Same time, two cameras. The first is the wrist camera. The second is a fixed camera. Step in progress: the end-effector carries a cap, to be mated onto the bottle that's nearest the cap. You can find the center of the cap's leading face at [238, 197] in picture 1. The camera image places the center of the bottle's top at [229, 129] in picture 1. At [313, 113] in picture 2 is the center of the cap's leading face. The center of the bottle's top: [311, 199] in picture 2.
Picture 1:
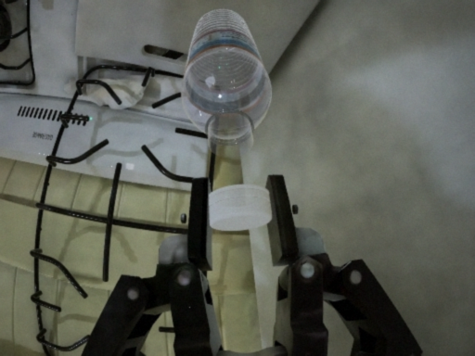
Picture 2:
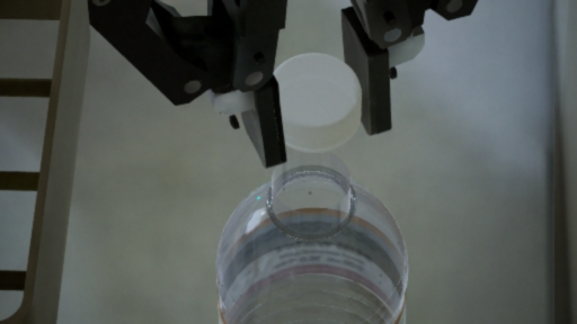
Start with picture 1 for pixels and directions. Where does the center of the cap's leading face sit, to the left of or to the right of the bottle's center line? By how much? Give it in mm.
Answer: right, 1 mm
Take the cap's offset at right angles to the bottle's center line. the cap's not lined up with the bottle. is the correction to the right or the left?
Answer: to the left
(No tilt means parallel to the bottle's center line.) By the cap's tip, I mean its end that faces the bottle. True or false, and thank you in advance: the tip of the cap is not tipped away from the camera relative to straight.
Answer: True
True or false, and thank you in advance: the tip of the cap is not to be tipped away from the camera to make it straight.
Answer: False
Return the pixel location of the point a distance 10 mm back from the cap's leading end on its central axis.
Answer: [240, 218]
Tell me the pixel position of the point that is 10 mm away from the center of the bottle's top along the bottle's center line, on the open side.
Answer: [231, 142]
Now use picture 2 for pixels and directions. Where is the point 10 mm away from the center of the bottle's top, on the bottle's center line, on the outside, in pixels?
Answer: [311, 180]
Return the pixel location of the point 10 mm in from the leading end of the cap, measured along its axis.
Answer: [314, 94]
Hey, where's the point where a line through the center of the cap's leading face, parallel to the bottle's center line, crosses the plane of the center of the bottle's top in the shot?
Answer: [313, 198]
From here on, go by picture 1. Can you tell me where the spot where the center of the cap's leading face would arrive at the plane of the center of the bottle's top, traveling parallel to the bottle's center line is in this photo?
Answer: [231, 129]
